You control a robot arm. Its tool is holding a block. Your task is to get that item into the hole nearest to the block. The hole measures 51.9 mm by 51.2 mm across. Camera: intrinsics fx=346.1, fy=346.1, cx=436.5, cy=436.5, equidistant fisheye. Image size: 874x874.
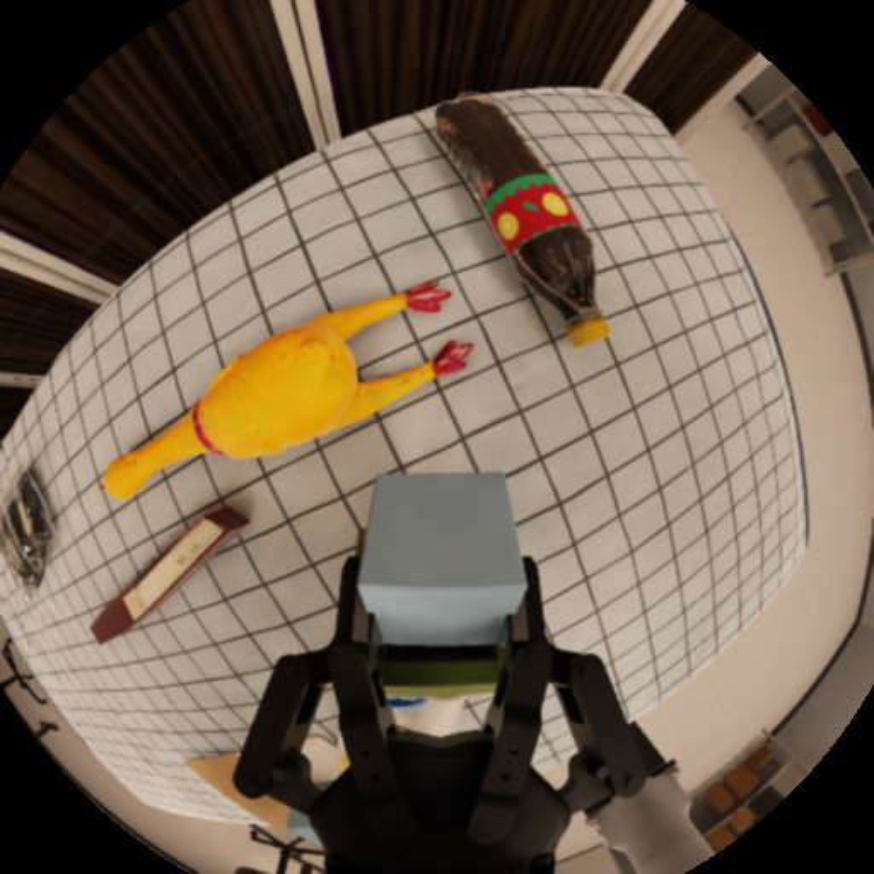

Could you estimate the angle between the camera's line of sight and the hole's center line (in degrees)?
26 degrees

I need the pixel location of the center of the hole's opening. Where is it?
(437, 610)

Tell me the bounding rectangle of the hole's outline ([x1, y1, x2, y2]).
[383, 567, 493, 657]

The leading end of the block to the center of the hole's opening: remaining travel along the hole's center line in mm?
24.9 mm

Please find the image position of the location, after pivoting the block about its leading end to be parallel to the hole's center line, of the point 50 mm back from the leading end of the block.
(453, 522)

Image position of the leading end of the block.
(440, 593)

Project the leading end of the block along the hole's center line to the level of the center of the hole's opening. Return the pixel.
(435, 616)

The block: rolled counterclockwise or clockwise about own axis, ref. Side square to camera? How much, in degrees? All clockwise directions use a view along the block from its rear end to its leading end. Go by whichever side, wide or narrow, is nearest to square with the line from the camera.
counterclockwise, 1 degree

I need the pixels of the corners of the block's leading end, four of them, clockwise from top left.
(388, 547), (490, 546), (502, 644), (378, 645)

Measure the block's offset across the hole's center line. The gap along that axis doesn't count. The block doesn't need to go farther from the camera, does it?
Yes, it does.

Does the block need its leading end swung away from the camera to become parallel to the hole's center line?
no

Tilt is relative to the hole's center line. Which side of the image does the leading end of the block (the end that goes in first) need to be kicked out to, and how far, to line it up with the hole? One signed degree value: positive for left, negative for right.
4°

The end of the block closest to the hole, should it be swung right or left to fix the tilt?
It should be swung left.

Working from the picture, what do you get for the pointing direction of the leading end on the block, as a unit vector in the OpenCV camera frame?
[0.00, 0.80, 0.60]

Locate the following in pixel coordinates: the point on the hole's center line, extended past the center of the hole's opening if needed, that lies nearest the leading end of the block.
(441, 587)

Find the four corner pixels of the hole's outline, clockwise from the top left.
(388, 567), (481, 568), (493, 655), (383, 657)
